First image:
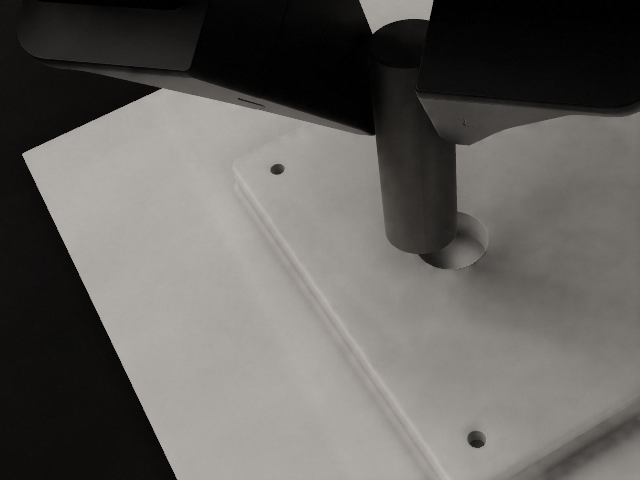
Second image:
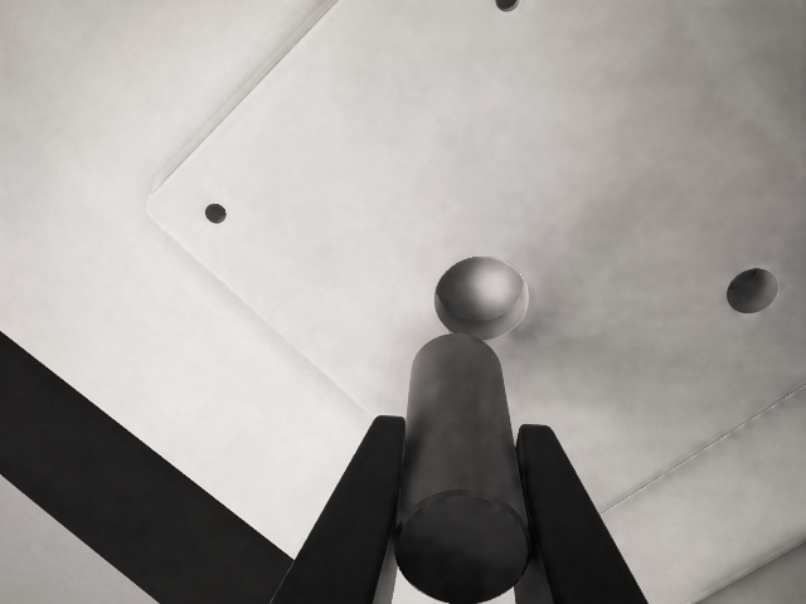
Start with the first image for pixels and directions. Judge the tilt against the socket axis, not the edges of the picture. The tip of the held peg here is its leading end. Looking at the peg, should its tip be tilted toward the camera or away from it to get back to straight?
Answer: away

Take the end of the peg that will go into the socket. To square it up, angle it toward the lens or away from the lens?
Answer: Away from the lens

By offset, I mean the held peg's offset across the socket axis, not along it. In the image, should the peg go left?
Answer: No

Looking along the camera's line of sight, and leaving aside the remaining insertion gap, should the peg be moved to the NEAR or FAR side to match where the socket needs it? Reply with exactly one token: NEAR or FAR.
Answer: FAR

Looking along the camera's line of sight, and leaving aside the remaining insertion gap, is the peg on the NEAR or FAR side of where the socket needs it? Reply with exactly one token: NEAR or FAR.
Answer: NEAR
